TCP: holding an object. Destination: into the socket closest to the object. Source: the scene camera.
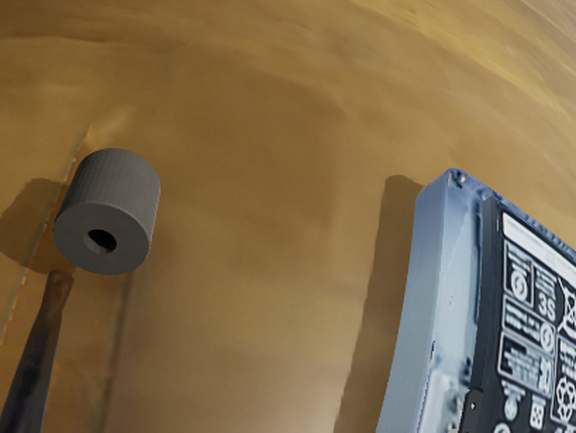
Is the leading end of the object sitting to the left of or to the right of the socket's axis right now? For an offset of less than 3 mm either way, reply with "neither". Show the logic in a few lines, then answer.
Leading end at (60, 278), socket at (100, 241)
Gap along the axis ≈ 14.0 mm
Pushed straight in, it lands at (78, 226)
Its miss has a component of 25.0 px to the left
Scale that way ≈ 4.87 px/mm
Offset = 25.0 / 4.87 = 5.1 mm
Final answer: Left
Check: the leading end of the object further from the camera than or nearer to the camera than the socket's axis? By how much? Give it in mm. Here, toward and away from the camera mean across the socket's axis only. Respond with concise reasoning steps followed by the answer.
Leading end at (60, 278), socket at (100, 241)
Gap along the axis ≈ 14.0 mm
Pushed straight in, it lands at (78, 226)
Its miss has a component of 8.1 px nearer to the camera
Scale that way ≈ 3.45 px/mm
Offset = 8.1 / 3.45 = 2.3 mm
Final answer: 2.3 mm nearer
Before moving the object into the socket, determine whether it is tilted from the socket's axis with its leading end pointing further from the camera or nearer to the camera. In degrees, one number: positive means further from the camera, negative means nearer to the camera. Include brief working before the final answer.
If it were straight, the object would be seen about 52° from end-on
It's seen about 56° from end-on
Its back end leans 56 - 52 = 4° further from the camera, so its leading end points nearer to the camera
Final answer: -4
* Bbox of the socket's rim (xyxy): [83, 229, 116, 253]
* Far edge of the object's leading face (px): (58, 286)
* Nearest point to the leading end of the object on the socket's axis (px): (85, 294)
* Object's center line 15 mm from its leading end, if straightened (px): (38, 347)
